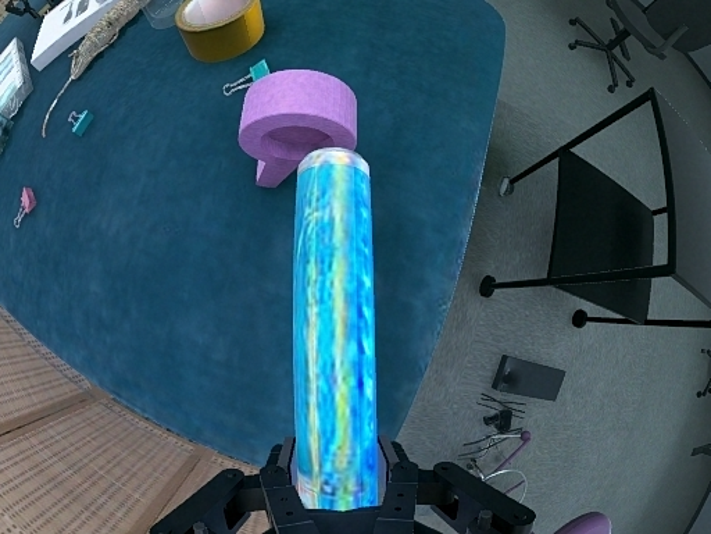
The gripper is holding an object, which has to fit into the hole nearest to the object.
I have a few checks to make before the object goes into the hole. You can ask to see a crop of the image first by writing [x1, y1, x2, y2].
[190, 120, 510, 440]
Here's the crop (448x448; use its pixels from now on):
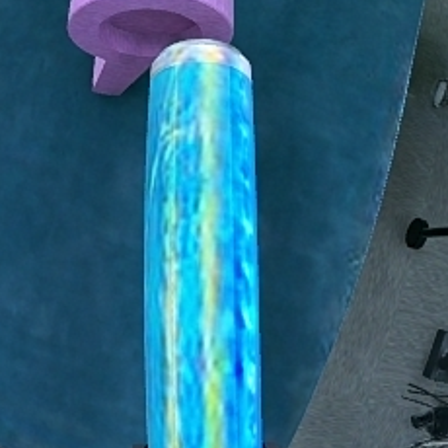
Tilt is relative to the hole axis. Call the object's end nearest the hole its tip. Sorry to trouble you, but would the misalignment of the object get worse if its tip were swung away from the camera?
Yes
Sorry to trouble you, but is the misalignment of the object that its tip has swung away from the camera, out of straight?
Yes
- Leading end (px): (201, 62)
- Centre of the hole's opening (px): (149, 35)
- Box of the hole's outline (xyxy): [97, 8, 202, 56]
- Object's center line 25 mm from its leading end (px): (200, 110)
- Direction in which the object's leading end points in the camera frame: [-0.02, -0.97, 0.22]
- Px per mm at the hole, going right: 2.1
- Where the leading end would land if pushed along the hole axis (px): (201, 35)
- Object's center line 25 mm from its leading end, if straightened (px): (200, 113)
